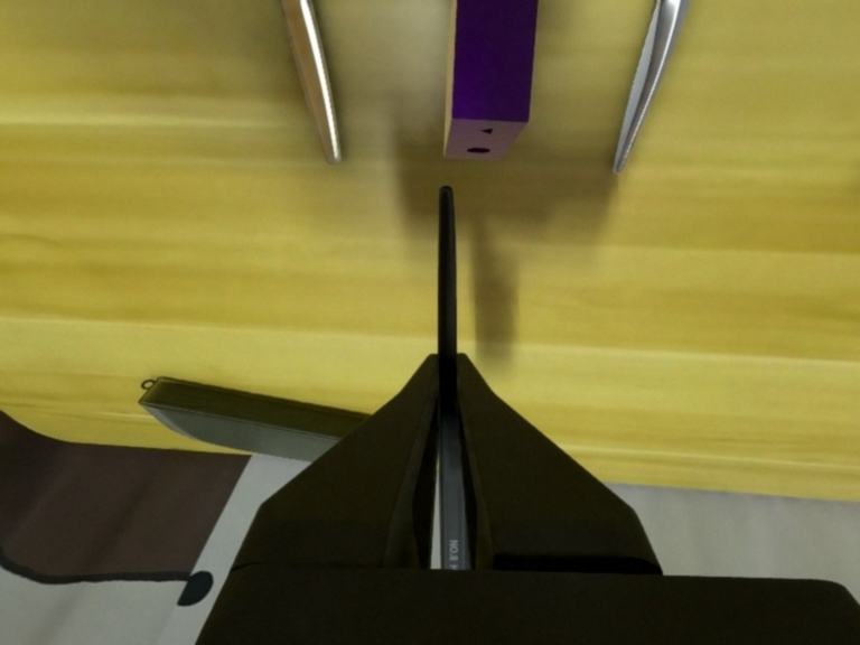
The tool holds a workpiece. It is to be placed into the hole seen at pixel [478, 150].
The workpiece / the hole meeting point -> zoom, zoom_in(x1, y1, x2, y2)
zoom_in(360, 100, 550, 290)
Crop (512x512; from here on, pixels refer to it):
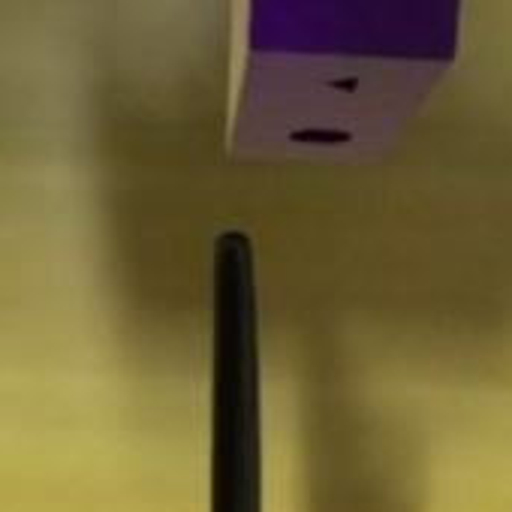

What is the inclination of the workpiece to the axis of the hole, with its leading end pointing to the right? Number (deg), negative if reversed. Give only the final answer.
-3
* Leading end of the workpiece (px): [232, 231]
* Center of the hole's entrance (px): [320, 136]
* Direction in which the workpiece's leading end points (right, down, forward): [-0.02, -0.99, -0.14]
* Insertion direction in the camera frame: [0.04, -0.99, -0.16]
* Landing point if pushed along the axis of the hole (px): [237, 133]
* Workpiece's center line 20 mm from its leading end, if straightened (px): [225, 402]
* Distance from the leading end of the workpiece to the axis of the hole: 10 mm
